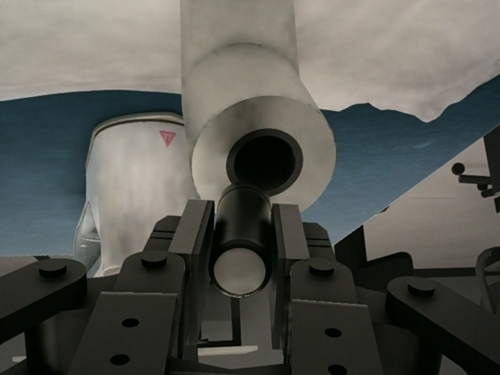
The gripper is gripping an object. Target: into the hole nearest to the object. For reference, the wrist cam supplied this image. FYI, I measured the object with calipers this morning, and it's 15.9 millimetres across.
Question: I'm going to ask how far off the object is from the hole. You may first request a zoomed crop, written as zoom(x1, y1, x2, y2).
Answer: zoom(100, 105, 370, 375)
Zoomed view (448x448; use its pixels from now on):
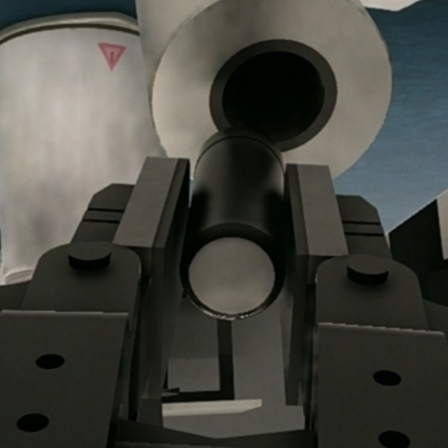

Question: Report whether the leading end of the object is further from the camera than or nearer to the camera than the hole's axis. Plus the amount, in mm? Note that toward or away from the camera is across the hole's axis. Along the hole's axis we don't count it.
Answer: 6.9 mm further

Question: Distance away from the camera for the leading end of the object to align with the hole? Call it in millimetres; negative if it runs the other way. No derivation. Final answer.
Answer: -6.9

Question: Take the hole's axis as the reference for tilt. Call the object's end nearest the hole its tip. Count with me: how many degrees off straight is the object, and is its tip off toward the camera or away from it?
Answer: 14.7 degrees, away from the camera.

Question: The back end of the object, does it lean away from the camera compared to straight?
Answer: No

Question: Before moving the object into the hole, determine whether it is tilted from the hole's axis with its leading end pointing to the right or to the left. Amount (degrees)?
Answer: 5.7° right

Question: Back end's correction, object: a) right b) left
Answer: a
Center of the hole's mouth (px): (273, 98)
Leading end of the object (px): (240, 167)
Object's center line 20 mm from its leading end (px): (236, 209)
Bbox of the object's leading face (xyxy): [196, 125, 284, 208]
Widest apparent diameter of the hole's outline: 104 px
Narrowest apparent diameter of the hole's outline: 90 px
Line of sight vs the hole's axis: 29.9°
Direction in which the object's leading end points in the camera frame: [0.02, -0.31, 0.95]
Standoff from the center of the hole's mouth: 8.4 mm
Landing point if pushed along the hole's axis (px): (233, 143)
